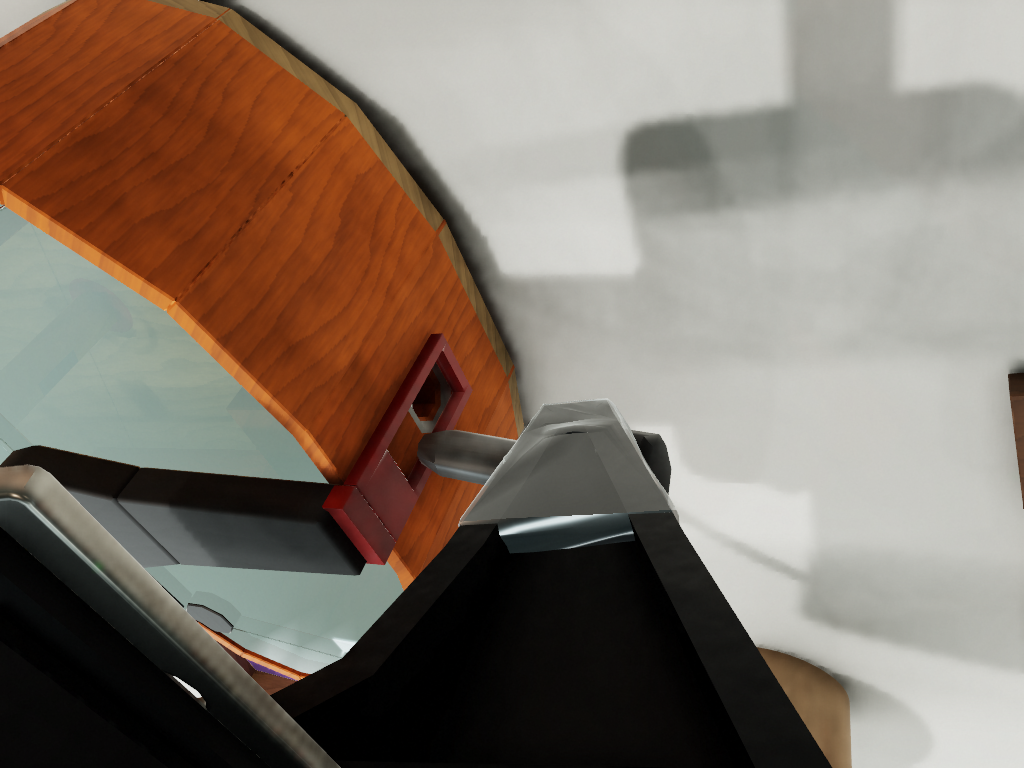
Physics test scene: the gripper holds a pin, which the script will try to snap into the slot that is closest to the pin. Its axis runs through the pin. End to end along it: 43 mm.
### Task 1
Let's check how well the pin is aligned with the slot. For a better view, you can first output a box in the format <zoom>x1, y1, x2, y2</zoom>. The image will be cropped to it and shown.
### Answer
<zoom>260, 270, 600, 610</zoom>
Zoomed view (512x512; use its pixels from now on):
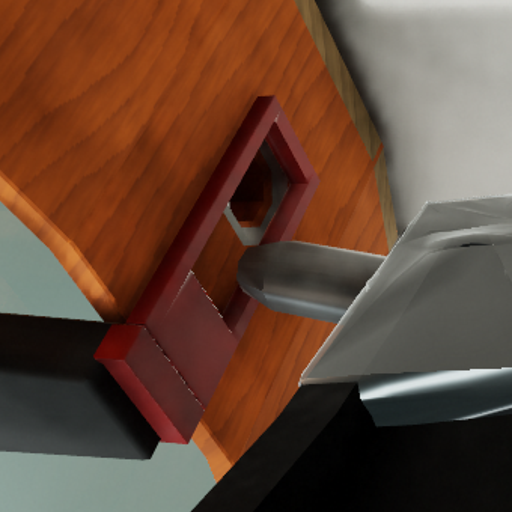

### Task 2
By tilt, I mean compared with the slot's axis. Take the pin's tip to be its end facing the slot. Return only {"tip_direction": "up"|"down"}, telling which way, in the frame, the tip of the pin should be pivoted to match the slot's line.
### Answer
{"tip_direction": "down"}

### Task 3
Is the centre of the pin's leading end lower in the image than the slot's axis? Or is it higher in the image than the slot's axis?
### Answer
Lower

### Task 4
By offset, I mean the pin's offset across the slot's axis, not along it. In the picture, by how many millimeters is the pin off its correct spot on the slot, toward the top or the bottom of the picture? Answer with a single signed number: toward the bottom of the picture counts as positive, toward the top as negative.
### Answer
+5.3 mm

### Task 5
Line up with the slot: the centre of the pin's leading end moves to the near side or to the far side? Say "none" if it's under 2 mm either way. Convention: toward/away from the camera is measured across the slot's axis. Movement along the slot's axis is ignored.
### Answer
Far side

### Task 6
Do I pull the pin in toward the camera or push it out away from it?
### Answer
Push it out away from the camera, 8.1 mm.

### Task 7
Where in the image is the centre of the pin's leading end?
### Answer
(248, 268)

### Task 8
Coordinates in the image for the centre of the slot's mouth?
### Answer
(253, 224)

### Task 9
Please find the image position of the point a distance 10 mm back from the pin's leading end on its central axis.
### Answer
(319, 282)

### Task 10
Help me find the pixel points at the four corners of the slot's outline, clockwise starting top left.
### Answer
(273, 128), (304, 184), (232, 326), (195, 270)

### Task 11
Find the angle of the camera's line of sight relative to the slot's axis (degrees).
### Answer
55.8°

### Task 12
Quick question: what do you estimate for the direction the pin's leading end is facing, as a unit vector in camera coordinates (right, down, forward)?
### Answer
[-0.87, -0.12, 0.48]

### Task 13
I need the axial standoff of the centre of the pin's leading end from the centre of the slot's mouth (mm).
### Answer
4.8 mm

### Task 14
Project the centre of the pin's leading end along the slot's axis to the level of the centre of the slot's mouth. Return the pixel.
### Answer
(215, 268)
